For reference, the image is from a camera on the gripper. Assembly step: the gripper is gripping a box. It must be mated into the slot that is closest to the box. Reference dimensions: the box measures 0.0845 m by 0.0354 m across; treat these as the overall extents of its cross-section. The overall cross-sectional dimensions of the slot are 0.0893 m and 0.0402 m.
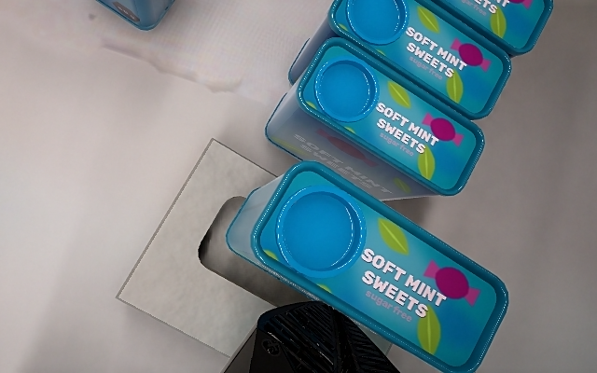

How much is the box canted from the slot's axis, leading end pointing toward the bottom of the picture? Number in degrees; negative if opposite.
1
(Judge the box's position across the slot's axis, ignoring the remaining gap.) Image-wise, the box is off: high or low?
High
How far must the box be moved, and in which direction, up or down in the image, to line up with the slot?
6.1 mm down
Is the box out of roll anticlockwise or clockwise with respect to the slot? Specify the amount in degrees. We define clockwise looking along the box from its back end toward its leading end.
2° clockwise
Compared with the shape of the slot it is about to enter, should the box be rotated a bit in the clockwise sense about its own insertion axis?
No
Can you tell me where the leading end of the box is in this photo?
(311, 256)
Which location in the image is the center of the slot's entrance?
(288, 267)
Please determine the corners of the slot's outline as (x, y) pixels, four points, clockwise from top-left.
(231, 189), (379, 274), (342, 343), (190, 259)
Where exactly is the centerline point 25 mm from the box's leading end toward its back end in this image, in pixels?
(324, 259)
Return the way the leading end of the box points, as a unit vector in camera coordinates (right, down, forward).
[-0.21, 0.09, 0.97]
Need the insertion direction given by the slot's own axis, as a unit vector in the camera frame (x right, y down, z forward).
[-0.20, 0.06, 0.98]
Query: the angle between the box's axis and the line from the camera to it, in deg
14
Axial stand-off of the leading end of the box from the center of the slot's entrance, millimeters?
Hard to tell when looking along the axis: probably 0 to 25 mm. A side view would help.
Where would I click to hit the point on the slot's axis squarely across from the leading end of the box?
(292, 269)
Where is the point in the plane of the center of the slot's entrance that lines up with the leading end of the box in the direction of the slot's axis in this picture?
(306, 255)
